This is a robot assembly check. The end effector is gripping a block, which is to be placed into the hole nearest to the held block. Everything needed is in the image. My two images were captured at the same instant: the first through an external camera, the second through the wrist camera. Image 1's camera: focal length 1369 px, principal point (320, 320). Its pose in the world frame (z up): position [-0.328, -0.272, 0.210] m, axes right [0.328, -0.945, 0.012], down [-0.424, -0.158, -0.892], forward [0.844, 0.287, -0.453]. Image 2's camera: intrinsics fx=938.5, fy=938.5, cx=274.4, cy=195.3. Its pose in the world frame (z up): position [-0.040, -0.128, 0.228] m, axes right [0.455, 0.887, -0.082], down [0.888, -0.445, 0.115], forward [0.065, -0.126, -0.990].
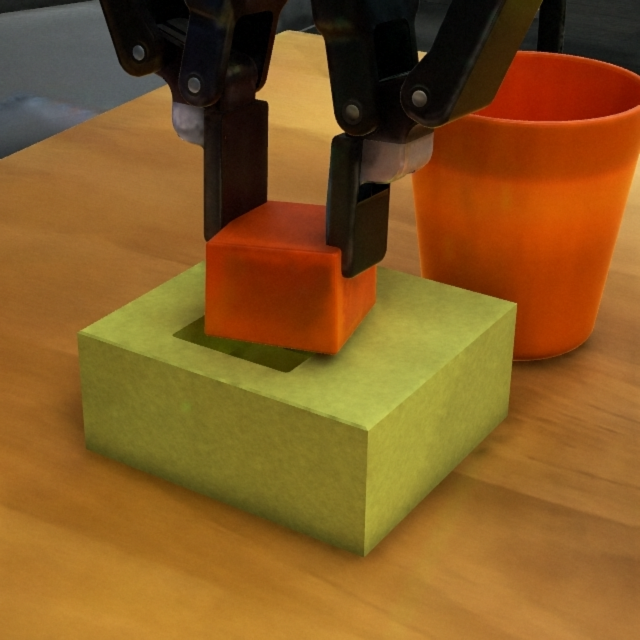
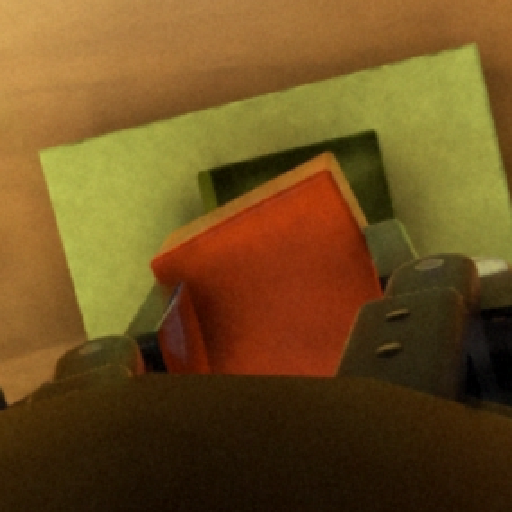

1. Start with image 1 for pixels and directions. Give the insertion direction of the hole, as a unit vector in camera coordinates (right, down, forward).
[-0.01, 0.89, 0.45]
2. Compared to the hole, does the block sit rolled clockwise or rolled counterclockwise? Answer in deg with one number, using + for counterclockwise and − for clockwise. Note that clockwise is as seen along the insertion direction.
13.9
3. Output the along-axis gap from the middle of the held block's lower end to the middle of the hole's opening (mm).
1 mm
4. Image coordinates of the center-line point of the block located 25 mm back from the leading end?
(292, 234)
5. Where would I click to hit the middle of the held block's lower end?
(292, 319)
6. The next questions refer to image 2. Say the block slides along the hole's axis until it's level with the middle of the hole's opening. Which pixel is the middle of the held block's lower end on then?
(290, 268)
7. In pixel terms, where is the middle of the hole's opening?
(306, 239)
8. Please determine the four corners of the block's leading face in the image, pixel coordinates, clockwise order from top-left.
(167, 233), (330, 149), (412, 306), (251, 386)
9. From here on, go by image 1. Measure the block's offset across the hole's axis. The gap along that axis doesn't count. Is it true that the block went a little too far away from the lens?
Yes
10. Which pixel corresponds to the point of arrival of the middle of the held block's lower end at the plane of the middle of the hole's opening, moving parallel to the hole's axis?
(292, 324)
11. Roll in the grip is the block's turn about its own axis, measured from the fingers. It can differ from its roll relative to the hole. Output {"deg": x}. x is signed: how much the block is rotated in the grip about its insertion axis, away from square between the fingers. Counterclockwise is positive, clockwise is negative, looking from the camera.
{"deg": 12.9}
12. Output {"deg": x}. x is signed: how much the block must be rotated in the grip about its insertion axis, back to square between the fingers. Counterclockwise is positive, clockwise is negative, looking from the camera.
{"deg": -12.9}
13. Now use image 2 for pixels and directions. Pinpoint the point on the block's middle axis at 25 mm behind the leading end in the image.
(285, 301)
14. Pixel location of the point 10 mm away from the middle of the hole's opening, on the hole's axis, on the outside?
(303, 248)
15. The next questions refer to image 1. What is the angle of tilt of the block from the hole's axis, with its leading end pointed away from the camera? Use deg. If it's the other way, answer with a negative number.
-2.7
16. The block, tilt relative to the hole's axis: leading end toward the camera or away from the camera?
toward
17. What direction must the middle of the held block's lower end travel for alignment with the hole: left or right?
left
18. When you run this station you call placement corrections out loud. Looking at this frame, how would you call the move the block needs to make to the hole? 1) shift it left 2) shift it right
1
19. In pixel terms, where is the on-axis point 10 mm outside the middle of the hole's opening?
(267, 294)
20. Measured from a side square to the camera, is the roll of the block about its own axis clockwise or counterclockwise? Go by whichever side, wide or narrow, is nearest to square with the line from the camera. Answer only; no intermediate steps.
clockwise
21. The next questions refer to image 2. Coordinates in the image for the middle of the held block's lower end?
(290, 270)
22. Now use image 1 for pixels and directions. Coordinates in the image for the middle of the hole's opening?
(268, 327)
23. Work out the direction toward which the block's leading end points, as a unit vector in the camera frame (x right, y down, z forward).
[-0.01, 0.91, 0.41]
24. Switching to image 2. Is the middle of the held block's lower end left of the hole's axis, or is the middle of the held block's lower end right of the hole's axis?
left
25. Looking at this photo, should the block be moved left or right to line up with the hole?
It should be moved right.
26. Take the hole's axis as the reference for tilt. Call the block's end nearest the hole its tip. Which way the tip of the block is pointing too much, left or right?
It points too much to the left.
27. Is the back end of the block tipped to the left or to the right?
right
